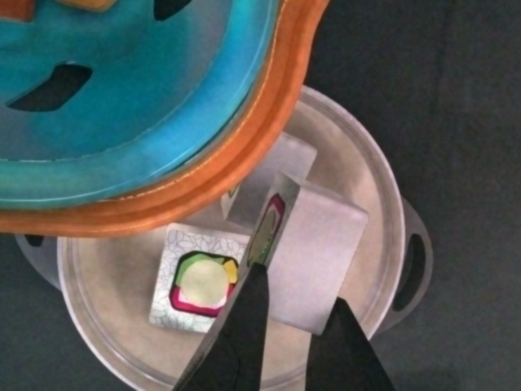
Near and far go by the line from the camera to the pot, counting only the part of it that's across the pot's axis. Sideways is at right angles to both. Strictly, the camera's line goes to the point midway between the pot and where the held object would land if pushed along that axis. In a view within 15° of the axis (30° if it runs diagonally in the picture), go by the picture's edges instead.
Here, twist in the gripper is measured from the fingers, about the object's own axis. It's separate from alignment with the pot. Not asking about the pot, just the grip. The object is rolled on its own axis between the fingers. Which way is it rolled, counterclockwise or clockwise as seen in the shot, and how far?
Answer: Counterclockwise, 4°
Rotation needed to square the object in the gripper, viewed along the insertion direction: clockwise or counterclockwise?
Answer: Clockwise
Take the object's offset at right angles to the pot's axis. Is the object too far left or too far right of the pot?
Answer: right
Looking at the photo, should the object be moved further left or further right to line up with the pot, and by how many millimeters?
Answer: Further left, 15 mm
